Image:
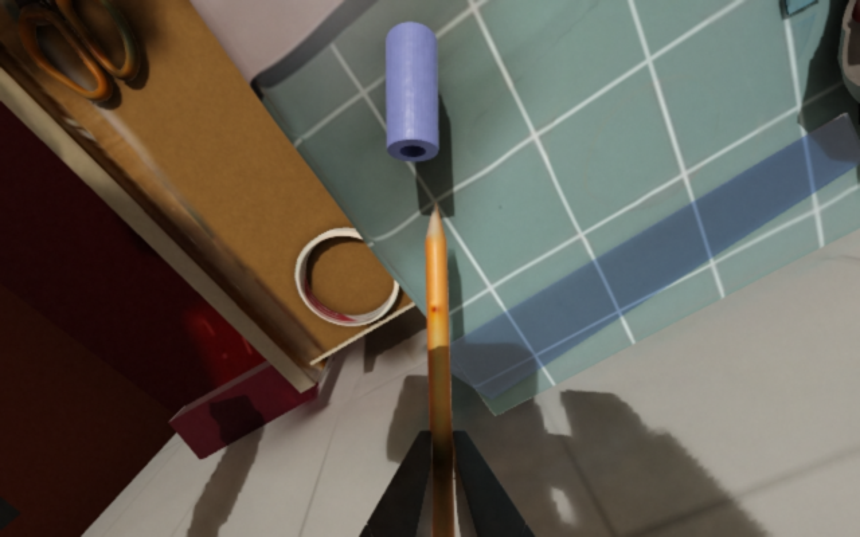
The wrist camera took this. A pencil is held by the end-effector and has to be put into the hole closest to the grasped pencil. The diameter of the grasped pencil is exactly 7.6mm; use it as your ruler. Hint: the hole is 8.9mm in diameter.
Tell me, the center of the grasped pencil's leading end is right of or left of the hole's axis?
right
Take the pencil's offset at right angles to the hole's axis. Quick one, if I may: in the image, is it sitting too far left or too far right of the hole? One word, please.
right
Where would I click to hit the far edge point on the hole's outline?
x=413, y=157
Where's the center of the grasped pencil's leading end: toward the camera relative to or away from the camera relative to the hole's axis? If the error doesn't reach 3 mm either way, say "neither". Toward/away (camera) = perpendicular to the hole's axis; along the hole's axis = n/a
away
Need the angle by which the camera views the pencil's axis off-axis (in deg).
71.3
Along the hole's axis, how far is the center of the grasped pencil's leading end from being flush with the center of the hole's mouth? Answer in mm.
15.8 mm
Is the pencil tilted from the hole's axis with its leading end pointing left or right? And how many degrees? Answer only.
0.6° left
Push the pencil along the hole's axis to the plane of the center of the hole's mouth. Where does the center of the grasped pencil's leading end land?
x=434, y=157
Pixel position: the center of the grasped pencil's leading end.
x=434, y=201
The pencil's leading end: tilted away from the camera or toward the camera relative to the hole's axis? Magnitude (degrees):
4.8° away
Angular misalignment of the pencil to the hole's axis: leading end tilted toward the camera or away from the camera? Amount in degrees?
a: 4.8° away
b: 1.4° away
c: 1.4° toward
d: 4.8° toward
a
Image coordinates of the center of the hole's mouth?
x=412, y=151
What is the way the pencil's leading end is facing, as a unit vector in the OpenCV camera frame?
[-0.02, -1.00, 0.08]
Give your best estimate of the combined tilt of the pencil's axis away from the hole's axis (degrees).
4.8
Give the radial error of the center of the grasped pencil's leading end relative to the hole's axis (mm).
8.7
